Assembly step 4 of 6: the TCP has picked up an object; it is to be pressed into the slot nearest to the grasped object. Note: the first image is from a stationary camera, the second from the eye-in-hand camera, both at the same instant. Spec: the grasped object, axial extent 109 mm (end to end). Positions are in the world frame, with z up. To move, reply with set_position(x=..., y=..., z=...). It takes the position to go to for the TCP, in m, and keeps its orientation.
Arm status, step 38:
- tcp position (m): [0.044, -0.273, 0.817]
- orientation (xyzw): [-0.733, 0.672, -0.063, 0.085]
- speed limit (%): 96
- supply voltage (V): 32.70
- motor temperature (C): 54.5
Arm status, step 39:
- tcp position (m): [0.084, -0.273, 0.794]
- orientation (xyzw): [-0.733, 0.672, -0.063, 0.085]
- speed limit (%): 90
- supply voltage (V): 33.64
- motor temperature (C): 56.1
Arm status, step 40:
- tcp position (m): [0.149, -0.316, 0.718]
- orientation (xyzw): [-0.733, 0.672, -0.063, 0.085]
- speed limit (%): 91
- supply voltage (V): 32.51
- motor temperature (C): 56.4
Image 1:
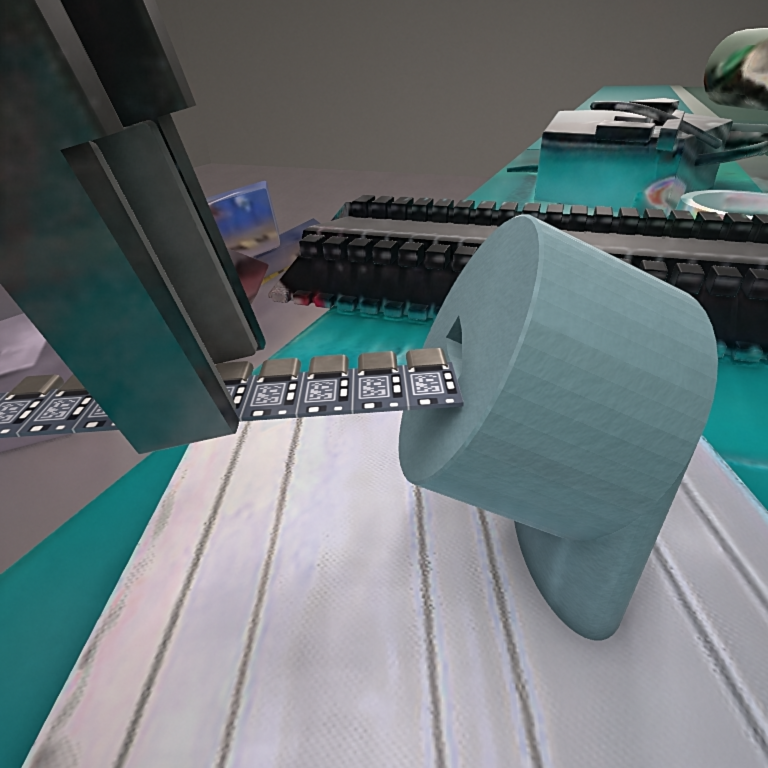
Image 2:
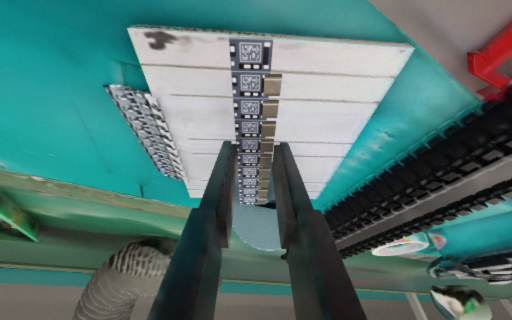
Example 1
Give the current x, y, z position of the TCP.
[0.149, -0.316, 0.718]
